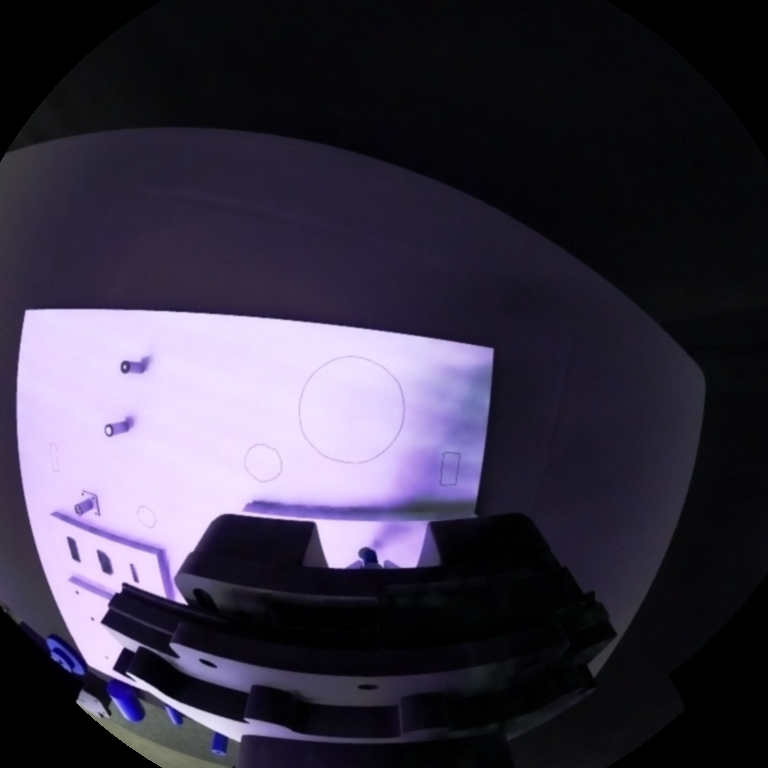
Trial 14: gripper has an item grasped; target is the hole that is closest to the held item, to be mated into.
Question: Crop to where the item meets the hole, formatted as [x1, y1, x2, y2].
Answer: [320, 500, 420, 600]
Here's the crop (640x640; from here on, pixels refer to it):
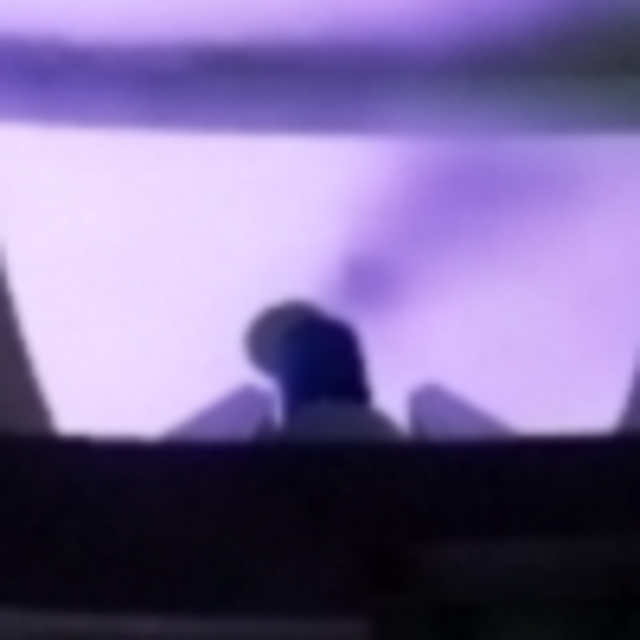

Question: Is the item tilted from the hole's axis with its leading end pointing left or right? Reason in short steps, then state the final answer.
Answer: Leading end at (317,349)
10 mm back along its center line: (326,402)
If it were straight, that would be at (335,406)
The difference has a component of 7.9 px left
At about 11.51 px/mm, that's 7.9 / 11.51 = 0.7 mm
Its rear end leans asin(0.7 / 10) = 4° that way, so its leading end points right
Final answer: Right

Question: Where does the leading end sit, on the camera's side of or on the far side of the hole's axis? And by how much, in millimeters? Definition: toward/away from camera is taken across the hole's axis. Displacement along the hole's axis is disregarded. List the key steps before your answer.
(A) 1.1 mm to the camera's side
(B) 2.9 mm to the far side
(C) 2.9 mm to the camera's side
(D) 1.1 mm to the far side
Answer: Leading end at (317,349), hole at (292,341)
Gap along the axis ≈ 7.0 mm
Pushed straight in, it lands at (305,312)
Its miss has a component of 25.1 px towards the camera
Scale that way ≈ 8.6 px/mm
Offset = 25.1 / 8.6 = 2.9 mm
Final answer: C
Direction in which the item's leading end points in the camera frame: [-0.12, 0.05, 0.99]
